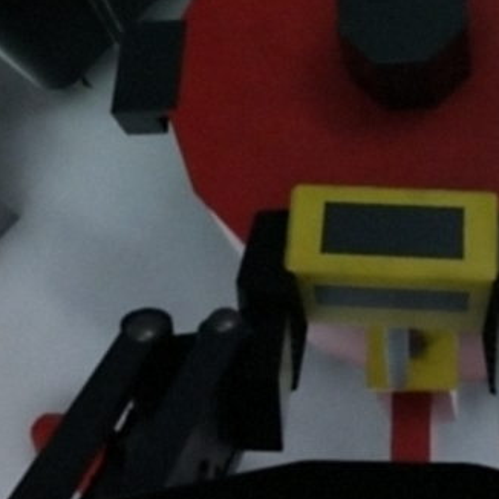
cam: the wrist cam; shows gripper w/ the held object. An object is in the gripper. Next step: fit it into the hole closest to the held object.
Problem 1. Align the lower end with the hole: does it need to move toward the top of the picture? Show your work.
Lower end at (398, 386), hole at (411, 342)
Gap along the axis ≈ 1.8 mm
Pushed straight in, it lands at (398, 388)
Its miss has a component of 46.2 px toward the bottom of the picture
Scale that way ≈ 5.11 px/mm
Offset = 46.2 / 5.11 = 9.0 mm
Answer: Yes
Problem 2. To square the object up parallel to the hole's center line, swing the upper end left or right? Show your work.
Lower end at (398, 386)
50 mm back along its center line: (394, 291)
If it were straight, that would be at (368, 316)
The difference has a component of 26.8 px right
At about 6.32 px/mm, that's 26.8 / 6.32 = 4.2 mm
Its upper end leans asin(4.2 / 50) = 5° that way, so its lower end points left
Answer: Left
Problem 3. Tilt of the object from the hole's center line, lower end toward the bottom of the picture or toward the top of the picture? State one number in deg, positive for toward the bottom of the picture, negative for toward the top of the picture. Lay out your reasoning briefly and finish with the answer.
Lower end at (398, 386)
50 mm back along its center line: (394, 291)
If it were straight, that would be at (368, 316)
The difference has a component of 24.8 px toward the top of the picture
At about 6.29 px/mm, that's 24.8 / 6.29 = 3.9 mm
Its upper end leans asin(3.9 / 50) = 4° that way, so its lower end points toward the bottom of the picture
Answer: 4
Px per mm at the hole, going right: 5.0
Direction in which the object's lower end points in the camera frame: [0.04, 0.57, 0.82]
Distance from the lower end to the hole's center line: 9.4 mm
